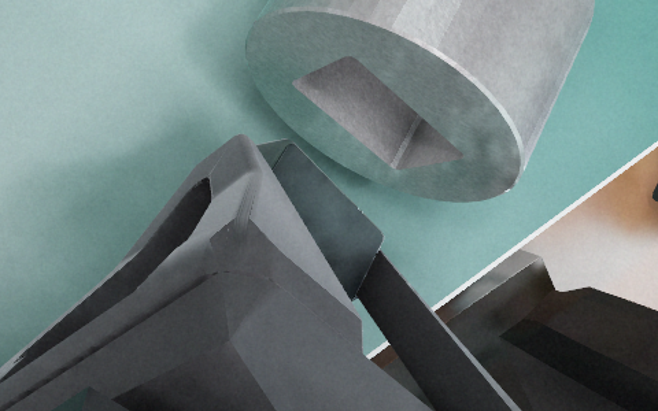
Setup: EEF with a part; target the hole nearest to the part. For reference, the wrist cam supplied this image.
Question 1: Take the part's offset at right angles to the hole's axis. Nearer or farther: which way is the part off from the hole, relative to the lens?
Farther

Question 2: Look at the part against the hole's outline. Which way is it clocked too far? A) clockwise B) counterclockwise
A

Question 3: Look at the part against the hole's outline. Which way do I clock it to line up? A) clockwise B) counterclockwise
B

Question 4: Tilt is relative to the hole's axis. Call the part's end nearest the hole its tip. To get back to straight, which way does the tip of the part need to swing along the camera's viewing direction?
Toward the camera

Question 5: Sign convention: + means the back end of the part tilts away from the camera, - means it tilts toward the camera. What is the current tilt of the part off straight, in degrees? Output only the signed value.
-6.3

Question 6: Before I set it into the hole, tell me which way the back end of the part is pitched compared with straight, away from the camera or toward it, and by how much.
Toward the camera by 6.3°

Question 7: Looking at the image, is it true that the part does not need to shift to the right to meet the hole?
No

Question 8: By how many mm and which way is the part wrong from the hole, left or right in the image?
5.5 mm left
